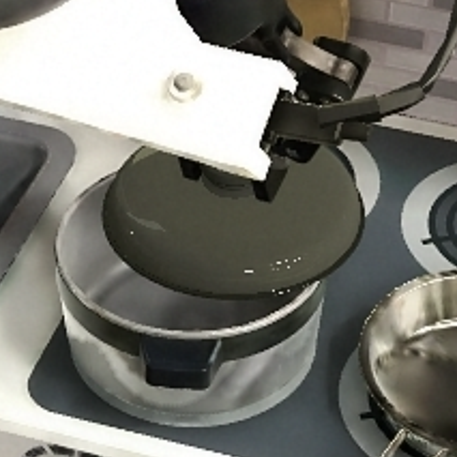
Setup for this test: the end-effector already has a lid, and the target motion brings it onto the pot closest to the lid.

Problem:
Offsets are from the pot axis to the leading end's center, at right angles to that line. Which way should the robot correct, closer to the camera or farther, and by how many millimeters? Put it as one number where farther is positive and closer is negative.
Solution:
-15.9 mm
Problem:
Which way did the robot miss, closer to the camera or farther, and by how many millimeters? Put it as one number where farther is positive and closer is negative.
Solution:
+15.9 mm
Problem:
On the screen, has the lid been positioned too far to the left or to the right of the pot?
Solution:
It has been positioned too far to the right.
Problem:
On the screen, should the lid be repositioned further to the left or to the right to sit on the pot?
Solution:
It should be repositioned further to the left.
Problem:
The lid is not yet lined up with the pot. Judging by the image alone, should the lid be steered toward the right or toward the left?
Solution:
Toward the left
